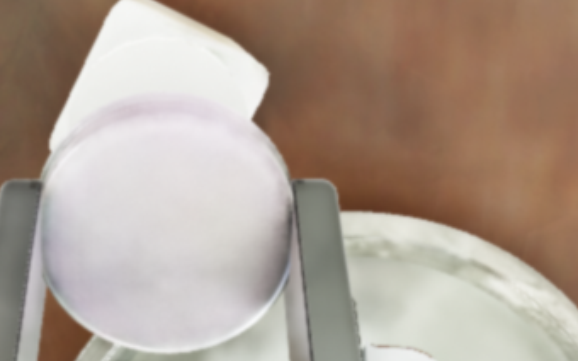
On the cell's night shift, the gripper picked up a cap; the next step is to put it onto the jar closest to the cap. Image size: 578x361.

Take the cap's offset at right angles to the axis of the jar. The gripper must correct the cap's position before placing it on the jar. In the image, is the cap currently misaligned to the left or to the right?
To the right

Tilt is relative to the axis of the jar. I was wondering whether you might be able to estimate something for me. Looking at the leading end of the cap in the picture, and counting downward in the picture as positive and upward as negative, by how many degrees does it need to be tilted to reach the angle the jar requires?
+8.4°

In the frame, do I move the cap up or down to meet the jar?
up

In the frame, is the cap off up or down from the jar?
down
